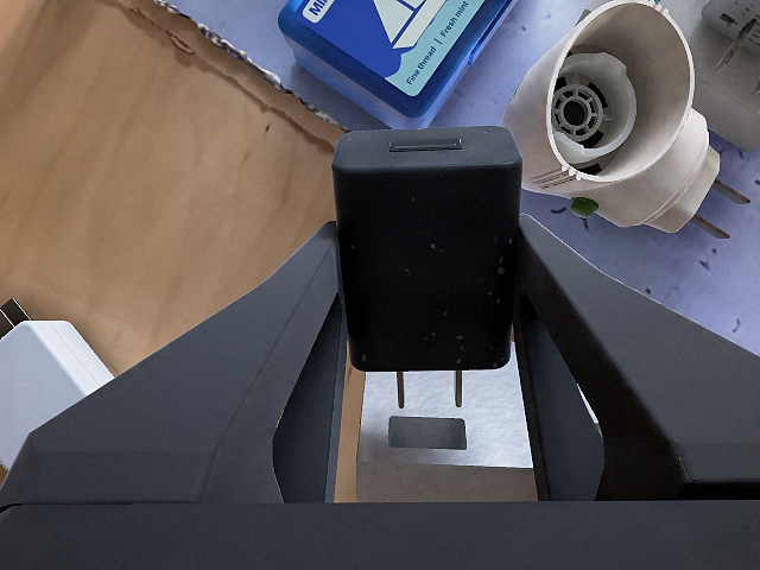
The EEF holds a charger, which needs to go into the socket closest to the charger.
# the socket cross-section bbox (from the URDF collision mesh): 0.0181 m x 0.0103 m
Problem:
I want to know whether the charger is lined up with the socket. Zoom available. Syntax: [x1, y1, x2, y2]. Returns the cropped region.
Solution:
[260, 170, 580, 490]
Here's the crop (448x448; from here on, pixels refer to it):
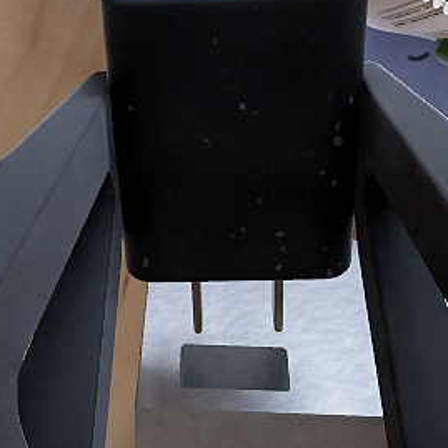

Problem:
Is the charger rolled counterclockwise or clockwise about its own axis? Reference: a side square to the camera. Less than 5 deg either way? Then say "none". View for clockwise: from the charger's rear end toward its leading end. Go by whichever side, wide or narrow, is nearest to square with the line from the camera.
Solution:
none

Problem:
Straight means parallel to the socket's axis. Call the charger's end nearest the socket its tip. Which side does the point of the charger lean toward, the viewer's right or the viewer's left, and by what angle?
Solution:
The viewer's right, 3°

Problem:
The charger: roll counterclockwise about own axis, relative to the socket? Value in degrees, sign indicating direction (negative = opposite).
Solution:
1

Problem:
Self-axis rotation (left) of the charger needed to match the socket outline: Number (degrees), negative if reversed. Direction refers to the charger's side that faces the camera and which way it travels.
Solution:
1

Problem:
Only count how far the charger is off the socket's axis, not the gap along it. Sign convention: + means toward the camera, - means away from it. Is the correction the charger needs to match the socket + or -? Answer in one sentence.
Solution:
The correction is -.

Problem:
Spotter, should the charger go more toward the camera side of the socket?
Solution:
No

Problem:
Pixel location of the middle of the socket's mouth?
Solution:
(234, 366)

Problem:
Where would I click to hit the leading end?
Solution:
(237, 321)

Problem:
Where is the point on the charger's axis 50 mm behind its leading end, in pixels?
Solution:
(232, 34)

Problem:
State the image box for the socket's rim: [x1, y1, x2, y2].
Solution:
[178, 343, 290, 391]

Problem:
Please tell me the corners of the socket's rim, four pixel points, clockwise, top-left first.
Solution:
(180, 343), (286, 347), (290, 391), (178, 387)

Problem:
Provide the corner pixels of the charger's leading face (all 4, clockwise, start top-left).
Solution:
(194, 308), (280, 307), (283, 333), (193, 334)

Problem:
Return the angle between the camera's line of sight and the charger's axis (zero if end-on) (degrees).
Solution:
48 deg

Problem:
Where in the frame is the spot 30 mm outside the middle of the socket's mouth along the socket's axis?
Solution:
(242, 220)

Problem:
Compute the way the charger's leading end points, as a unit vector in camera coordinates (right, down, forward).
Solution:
[0.05, 0.85, 0.53]

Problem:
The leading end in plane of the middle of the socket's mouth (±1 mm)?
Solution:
No

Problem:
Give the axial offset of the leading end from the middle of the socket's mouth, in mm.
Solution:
10.7 mm

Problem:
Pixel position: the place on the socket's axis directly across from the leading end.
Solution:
(237, 318)

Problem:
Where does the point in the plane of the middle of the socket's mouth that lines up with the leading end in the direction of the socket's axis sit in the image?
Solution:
(234, 369)
